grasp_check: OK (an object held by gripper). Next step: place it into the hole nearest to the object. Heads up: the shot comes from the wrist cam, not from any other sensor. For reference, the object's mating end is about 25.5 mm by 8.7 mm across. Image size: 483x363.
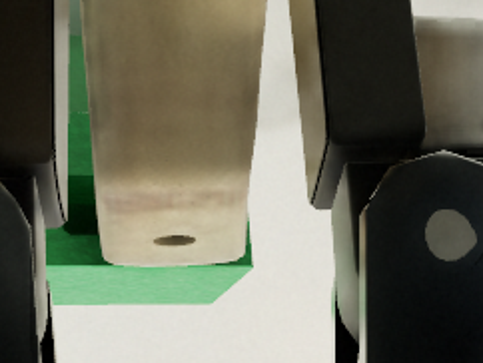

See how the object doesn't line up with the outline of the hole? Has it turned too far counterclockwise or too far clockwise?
clockwise
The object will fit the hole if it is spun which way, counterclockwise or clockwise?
counterclockwise
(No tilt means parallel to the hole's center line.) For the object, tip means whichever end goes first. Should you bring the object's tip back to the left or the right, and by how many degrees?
The left, 15°
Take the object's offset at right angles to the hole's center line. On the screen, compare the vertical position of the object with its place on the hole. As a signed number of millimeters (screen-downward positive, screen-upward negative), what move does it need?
-7 mm
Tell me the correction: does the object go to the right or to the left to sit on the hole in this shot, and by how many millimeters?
To the left, 7 millimeters
